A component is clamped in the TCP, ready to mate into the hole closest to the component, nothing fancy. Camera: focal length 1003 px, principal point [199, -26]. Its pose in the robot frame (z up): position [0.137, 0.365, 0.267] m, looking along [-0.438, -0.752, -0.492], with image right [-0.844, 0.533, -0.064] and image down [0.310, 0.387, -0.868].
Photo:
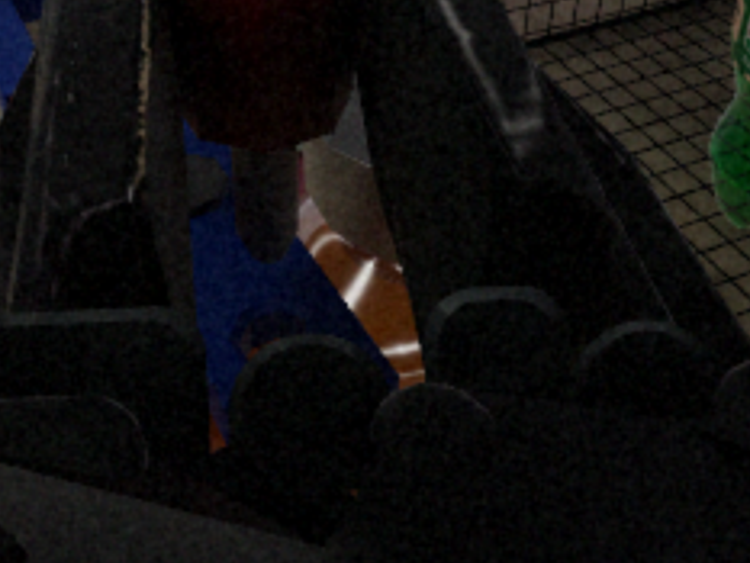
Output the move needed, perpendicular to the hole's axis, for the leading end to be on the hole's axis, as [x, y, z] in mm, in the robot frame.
[3.5, 6.7, 0.0]

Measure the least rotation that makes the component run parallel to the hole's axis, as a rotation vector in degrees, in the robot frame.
[1, 0, 0]

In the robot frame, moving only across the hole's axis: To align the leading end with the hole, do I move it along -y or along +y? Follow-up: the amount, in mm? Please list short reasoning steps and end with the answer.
Move right ≈ 0.9 mm, along [-0.83, 0.56, 0.00]
Move to the far side ≈ -7.5 mm, along [-0.56, -0.83, 0.00]
y: 0.9 × 0.56 + -7.5 × -0.83 = 6.7 mm
Answer: +y, 6.7 mm

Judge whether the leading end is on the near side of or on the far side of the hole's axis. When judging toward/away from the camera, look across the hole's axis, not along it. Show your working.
Leading end at [268, 251], hole at [279, 336]
Gap along the axis ≈ 5.1 mm
Pushed straight in, it lands at [269, 284]
Its miss has a component of 52.9 px to the far side
Scale that way ≈ 7.03 px/mm
Offset = 52.9 / 7.03 = 7.5 mm
Answer: far side

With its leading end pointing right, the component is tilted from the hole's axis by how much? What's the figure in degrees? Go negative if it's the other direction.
0

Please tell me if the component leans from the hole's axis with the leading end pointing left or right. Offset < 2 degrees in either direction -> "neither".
neither

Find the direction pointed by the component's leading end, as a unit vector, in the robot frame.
[0.00, -0.01, -1.00]

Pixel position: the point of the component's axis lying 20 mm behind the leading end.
[262, 109]

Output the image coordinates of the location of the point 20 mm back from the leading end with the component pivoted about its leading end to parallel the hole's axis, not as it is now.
[262, 108]
